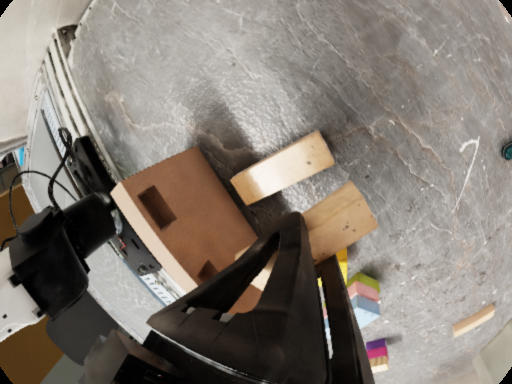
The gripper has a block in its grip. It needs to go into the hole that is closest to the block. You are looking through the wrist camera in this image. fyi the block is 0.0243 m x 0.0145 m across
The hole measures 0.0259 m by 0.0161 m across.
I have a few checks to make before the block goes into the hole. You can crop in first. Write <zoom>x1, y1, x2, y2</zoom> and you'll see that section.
<zoom>150, 124, 410, 384</zoom>
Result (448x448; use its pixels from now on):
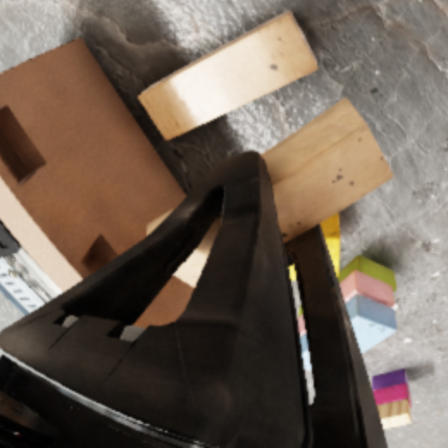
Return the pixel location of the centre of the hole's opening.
(111, 270)
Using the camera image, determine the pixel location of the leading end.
(170, 256)
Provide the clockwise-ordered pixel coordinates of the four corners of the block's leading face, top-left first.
(146, 223), (192, 255), (193, 288), (144, 257)
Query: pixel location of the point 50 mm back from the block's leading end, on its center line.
(299, 184)
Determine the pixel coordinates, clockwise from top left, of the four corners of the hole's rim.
(100, 233), (138, 278), (123, 308), (80, 261)
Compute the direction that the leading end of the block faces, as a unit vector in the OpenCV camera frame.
[-0.77, 0.56, 0.32]
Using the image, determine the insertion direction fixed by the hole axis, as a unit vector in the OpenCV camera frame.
[-0.80, 0.40, 0.44]
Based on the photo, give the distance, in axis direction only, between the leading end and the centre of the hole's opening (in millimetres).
27 mm
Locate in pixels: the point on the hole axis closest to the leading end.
(167, 258)
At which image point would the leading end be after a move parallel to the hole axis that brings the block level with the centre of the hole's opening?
(114, 269)
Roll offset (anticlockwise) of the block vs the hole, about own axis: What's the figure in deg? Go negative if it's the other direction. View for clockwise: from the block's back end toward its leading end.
16
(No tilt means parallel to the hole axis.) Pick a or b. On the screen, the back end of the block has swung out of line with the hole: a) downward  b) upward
b
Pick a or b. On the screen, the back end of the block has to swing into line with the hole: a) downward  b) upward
a
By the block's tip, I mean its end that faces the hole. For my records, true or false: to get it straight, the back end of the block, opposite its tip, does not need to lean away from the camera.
True
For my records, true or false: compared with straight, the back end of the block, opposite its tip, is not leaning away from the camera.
False
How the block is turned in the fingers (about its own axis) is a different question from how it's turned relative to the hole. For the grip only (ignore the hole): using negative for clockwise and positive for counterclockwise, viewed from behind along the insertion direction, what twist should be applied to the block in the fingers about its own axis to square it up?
-7°
